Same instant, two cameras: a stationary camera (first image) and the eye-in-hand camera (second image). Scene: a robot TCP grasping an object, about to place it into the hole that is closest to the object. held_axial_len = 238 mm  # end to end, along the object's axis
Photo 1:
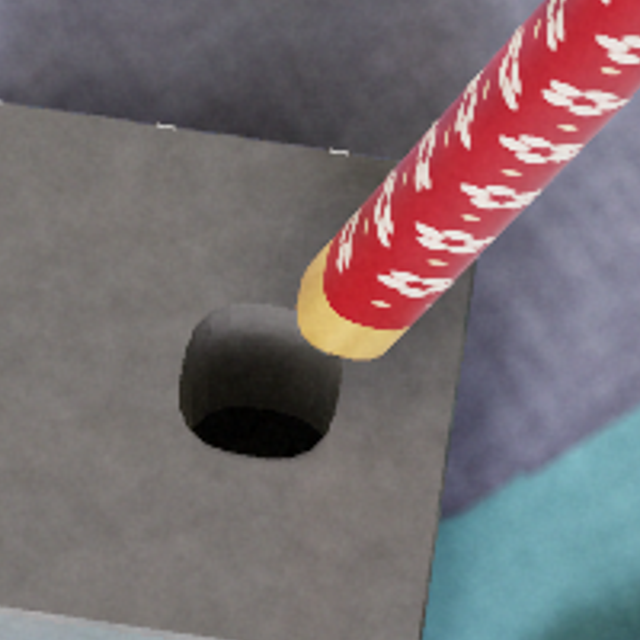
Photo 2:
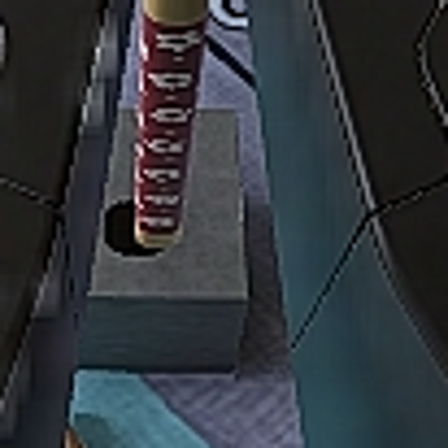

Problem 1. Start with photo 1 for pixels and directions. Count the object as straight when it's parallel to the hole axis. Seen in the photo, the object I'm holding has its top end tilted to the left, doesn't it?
No
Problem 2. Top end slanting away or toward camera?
toward
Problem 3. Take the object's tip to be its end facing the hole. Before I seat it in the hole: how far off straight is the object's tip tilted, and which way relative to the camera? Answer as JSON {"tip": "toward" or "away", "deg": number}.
{"tip": "away", "deg": 2}
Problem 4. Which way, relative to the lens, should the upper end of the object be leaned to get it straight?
Away from the lens
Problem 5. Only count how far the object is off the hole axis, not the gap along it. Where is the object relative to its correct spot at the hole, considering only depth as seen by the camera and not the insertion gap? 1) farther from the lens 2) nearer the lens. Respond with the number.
1
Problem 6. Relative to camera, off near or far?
Far
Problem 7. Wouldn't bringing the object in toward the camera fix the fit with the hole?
Yes
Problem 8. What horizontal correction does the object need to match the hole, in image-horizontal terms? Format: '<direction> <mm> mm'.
left 5.7 mm
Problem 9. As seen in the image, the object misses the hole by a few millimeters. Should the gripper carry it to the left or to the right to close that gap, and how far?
To the left, 5.7 mm
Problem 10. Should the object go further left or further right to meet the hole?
left
